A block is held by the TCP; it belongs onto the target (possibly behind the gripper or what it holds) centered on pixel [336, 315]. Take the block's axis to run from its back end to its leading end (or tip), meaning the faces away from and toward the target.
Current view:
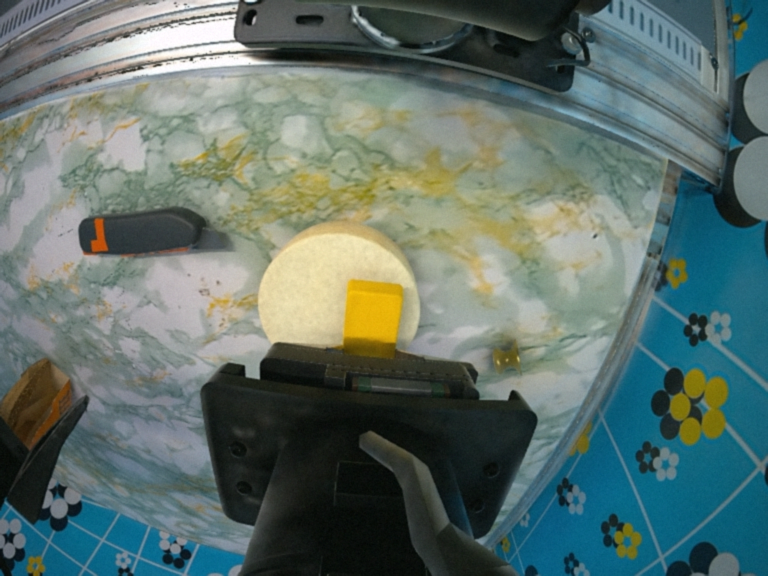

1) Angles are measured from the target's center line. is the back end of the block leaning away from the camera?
no
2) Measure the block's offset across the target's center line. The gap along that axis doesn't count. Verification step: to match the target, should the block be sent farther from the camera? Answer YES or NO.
NO
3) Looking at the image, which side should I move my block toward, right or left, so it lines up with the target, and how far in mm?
Left, 20.8 mm
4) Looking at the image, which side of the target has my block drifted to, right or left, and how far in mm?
Right, 20.8 mm
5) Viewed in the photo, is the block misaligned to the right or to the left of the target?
Right
